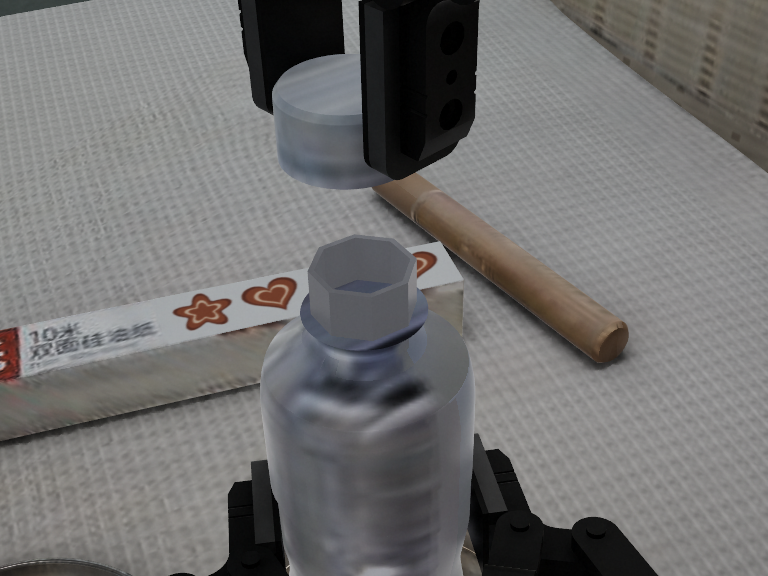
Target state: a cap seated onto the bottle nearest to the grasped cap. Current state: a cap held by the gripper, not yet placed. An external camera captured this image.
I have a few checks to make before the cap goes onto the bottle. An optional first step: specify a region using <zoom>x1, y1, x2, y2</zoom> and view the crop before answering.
<zoom>220, 70, 520, 370</zoom>
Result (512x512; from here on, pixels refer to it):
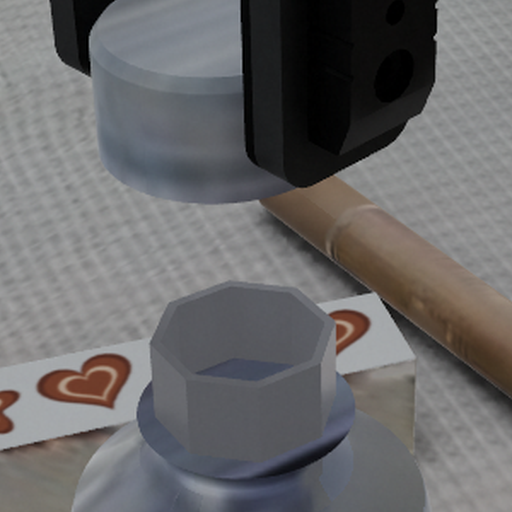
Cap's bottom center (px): [220, 140]
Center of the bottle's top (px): [243, 332]
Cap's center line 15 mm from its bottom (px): [215, 34]
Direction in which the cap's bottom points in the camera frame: [0.02, 0.81, 0.59]

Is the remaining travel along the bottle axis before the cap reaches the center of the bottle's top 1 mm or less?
No
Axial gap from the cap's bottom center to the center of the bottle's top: 31.3 mm
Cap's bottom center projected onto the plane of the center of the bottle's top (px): [229, 337]

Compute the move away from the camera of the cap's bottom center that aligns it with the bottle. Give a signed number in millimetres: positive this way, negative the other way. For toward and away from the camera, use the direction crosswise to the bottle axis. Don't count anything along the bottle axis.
1.2

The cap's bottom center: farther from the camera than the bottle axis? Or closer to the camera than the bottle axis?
Closer

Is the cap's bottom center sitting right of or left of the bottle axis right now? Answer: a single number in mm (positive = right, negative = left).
-2.0

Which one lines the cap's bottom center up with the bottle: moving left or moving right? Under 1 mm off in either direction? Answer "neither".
Right

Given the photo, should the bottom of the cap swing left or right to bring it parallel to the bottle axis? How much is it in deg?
0°
